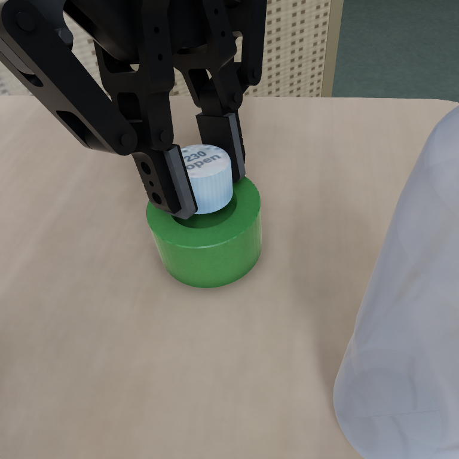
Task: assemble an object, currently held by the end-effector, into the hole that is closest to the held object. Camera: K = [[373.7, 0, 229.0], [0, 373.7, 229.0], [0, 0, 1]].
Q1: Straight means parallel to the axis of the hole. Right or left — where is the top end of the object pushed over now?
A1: It is pushed over to the right.
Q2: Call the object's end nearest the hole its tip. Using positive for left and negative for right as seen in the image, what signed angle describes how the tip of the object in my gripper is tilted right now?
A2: 5°
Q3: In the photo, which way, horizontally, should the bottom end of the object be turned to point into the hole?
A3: Right
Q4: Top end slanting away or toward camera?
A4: away
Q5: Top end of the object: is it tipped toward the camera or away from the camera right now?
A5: away
